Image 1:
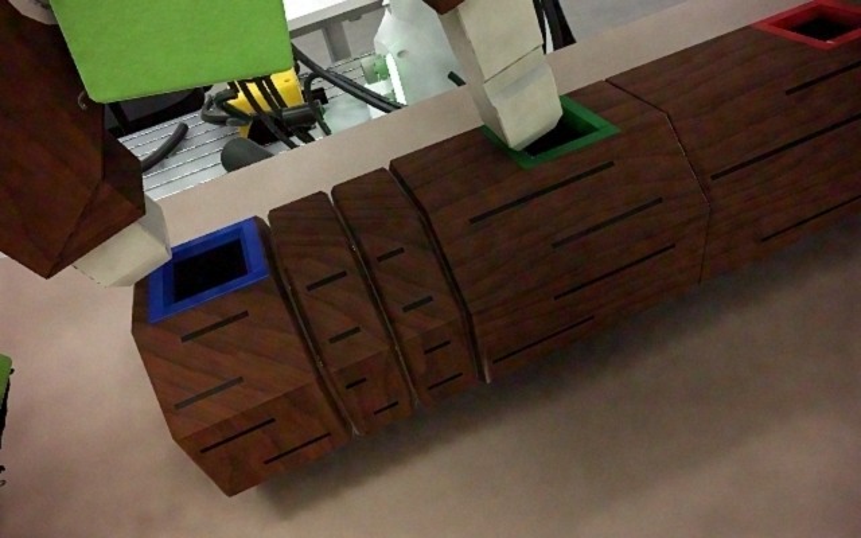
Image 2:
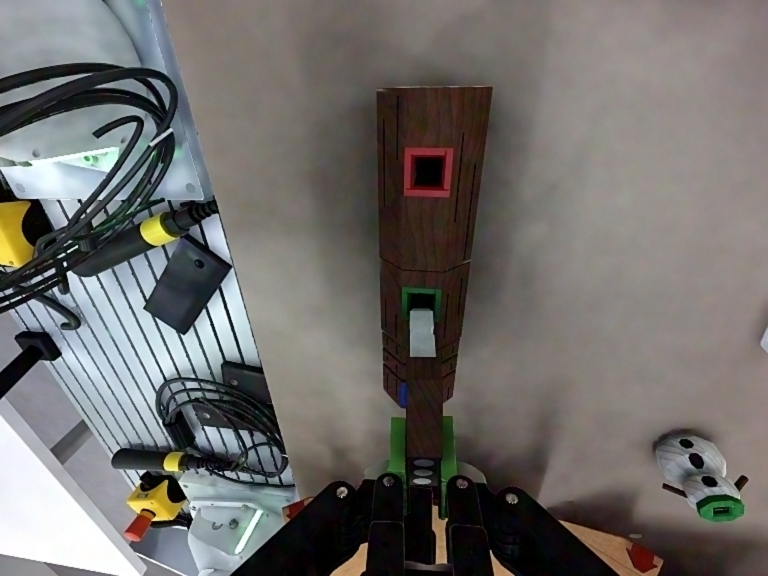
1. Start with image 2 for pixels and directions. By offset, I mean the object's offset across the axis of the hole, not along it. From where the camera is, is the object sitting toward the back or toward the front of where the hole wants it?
back
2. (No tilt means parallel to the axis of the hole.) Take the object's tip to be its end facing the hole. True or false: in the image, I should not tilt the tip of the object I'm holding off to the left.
True
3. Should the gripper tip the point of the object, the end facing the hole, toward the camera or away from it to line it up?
Away from it
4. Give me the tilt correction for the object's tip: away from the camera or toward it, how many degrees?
Away from the camera, 14°
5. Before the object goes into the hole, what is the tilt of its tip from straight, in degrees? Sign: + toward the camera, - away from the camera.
+14°
